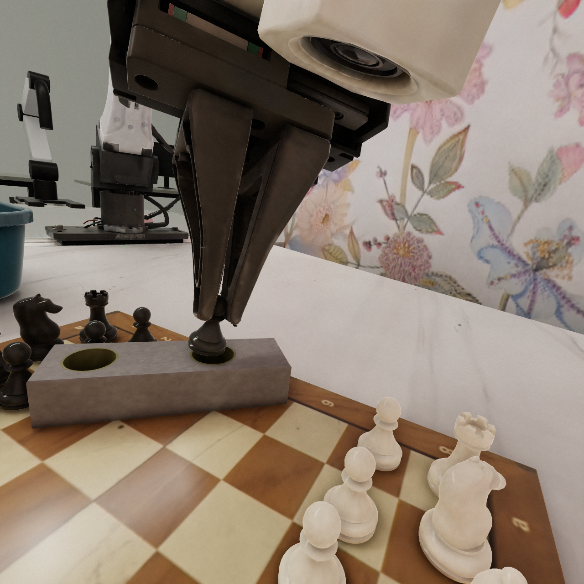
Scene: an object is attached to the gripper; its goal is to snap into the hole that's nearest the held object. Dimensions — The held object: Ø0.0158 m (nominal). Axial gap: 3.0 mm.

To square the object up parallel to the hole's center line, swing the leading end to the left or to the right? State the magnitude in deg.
10° right
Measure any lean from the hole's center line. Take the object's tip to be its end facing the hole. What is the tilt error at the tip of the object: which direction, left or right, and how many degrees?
Left, 10°
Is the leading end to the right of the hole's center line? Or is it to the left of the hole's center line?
left
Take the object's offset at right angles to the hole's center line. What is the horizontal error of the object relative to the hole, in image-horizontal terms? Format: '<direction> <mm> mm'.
left 3.0 mm
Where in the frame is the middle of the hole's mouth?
(213, 353)
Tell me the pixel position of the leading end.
(206, 347)
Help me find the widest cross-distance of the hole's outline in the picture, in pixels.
42
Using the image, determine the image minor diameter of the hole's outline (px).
19
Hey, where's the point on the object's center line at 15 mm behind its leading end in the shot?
(214, 315)
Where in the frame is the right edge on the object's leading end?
(224, 350)
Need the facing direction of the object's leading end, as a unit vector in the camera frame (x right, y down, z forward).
[-0.29, 0.92, 0.27]
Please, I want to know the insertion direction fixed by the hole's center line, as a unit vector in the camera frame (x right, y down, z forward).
[-0.11, 0.95, 0.29]
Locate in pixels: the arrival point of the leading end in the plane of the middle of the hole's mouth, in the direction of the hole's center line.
(206, 353)
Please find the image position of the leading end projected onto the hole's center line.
(213, 347)
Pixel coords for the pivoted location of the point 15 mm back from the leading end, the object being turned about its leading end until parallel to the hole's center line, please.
(208, 314)
